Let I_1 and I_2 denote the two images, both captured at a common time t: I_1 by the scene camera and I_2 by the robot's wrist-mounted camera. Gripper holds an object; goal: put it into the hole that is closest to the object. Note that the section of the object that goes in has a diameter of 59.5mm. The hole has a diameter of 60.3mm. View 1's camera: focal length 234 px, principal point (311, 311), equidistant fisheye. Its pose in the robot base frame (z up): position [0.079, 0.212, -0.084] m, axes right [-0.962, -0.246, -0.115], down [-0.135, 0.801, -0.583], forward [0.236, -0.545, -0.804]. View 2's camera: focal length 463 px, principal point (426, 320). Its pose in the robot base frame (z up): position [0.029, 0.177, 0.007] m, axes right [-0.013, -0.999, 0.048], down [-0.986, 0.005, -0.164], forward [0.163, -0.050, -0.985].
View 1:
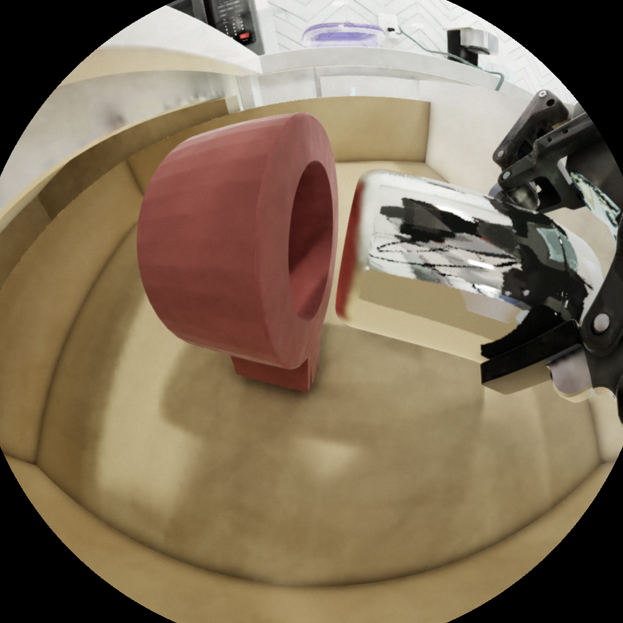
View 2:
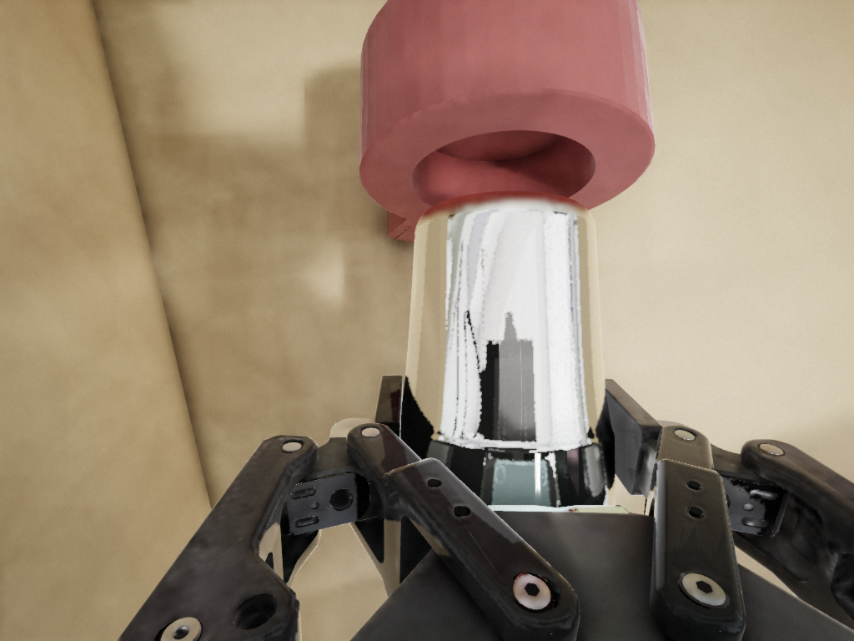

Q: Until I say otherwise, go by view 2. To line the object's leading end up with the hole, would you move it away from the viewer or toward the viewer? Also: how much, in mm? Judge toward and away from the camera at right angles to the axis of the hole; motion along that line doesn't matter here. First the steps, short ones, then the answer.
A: View 2: leading end at (502, 215), hole at (500, 181)
View 1: leading end at (349, 244), hole at (317, 241)
Let g be the gap along the axis, d the offset away from view 2's camera, and s the offset to the right in view 2
s ≈ 0.3 mm
In view 2 it looks 10.8 mm out along the axis: 0.9 g + 0.43 d = 10.8
In view 1 it looks 0.1 mm across the axis (down is positive): 0.63 d - 0.78 s = 0.1
Solving: g = 11.7 mm, d = 0.5 mm
Final answer: 0.5 mm toward
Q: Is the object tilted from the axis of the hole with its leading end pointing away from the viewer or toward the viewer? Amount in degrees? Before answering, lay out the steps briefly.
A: If it were straight, the object would be seen about 68° from end-on
It's seen about 74° from end-on
Its rear end leans 74 - 68 = 6° away from the viewer, so its leading end points toward the viewer
Final answer: 6 degrees toward
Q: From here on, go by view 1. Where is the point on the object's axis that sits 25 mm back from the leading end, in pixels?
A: (415, 259)
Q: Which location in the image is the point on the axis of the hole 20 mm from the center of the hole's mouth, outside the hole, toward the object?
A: (371, 246)
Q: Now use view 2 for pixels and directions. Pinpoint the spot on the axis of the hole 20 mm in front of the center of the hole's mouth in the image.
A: (502, 238)
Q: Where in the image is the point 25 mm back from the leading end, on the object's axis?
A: (502, 290)
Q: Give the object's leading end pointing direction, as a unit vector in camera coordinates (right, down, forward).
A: [0.01, -1.00, 0.06]
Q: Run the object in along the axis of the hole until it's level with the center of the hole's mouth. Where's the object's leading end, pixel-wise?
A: (501, 181)
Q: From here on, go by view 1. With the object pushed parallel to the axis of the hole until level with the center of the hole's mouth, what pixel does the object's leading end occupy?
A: (318, 242)
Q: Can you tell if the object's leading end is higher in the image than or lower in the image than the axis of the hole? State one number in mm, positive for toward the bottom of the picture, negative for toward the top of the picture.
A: 0.1
